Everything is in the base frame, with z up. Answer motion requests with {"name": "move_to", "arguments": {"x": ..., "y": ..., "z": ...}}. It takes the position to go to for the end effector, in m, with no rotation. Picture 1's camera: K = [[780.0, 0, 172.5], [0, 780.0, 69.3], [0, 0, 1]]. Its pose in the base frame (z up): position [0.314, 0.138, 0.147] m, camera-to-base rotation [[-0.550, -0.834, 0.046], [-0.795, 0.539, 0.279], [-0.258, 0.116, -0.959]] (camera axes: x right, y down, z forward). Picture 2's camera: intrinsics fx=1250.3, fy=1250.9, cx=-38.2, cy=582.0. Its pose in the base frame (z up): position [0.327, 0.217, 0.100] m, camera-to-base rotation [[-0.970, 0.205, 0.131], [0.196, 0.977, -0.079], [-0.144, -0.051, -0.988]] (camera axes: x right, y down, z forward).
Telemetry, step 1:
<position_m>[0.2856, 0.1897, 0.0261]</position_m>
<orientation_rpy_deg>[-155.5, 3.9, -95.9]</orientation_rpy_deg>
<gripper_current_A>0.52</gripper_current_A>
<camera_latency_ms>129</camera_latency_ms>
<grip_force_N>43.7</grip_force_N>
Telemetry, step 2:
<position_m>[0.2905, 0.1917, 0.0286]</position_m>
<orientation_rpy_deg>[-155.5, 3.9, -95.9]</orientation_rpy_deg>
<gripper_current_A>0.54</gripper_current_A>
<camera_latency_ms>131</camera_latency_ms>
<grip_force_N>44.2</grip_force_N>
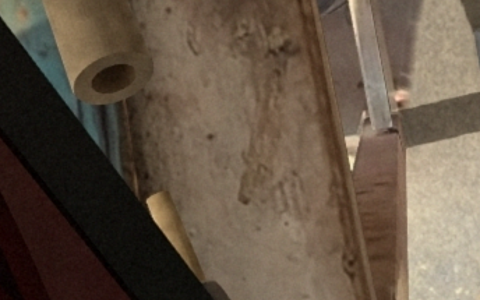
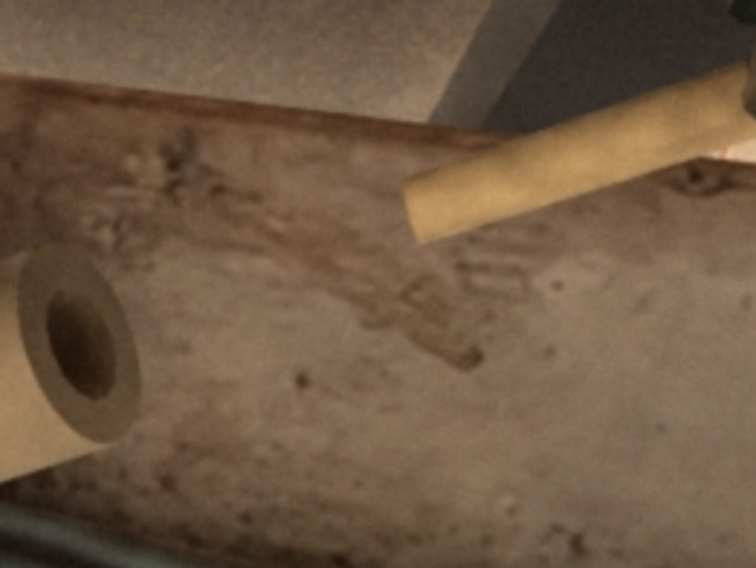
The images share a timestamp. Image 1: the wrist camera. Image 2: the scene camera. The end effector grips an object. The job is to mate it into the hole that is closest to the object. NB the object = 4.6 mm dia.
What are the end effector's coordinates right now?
[0.2905, 0.1917, 0.0286]

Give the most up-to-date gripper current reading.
0.54 A

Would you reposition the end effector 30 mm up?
{"name": "move_to", "arguments": {"x": 0.2905, "y": 0.1917, "z": 0.0586}}
